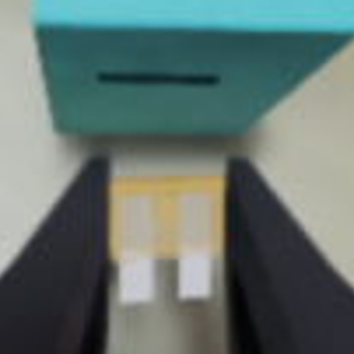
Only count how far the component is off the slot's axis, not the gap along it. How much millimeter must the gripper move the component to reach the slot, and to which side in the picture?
0.9 mm to the left
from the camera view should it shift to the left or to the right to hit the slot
to the left
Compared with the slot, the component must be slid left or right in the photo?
Left
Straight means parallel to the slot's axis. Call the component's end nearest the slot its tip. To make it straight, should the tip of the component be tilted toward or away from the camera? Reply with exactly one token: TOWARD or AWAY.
AWAY
